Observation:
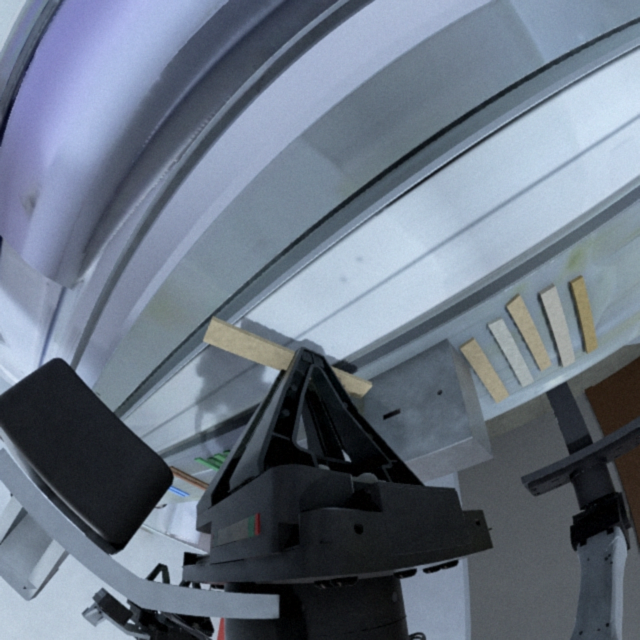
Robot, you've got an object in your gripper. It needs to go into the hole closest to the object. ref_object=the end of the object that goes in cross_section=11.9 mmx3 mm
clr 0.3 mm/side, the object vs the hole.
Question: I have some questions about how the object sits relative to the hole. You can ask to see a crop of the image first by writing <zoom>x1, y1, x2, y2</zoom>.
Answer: <zoom>320, 330, 440, 450</zoom>
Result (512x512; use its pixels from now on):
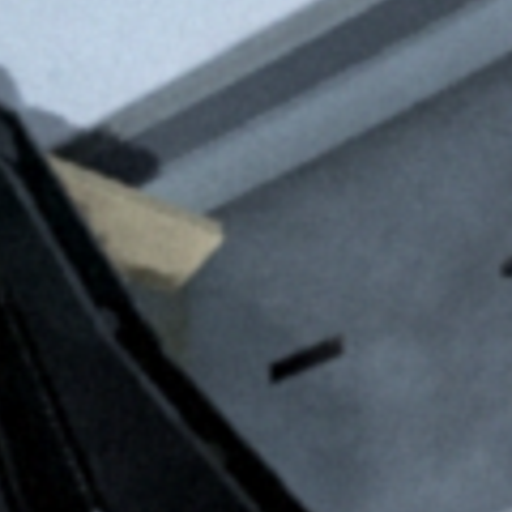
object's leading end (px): (198, 259)
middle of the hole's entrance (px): (306, 359)
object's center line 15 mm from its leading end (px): (106, 227)
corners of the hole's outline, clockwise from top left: (270, 364), (340, 333), (342, 354), (272, 384)
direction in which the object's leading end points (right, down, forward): [0.83, 0.38, 0.41]
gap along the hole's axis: 35.4 mm
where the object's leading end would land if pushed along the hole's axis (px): (344, 372)
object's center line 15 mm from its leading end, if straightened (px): (124, 201)

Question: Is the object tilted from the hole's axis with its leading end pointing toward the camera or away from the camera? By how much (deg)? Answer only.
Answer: toward, 2 degrees

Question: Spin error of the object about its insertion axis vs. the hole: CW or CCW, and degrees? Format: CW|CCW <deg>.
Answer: CCW 10

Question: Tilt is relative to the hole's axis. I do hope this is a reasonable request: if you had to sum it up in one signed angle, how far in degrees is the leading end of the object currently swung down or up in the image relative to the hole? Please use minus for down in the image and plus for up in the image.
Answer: +15°

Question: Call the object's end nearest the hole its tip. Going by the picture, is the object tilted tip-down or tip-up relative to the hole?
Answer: tip-up

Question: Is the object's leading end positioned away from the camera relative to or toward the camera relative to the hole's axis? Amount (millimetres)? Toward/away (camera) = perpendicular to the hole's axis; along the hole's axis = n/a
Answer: toward, 8.0 mm

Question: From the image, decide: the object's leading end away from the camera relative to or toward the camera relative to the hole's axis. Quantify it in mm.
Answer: toward, 8.0 mm
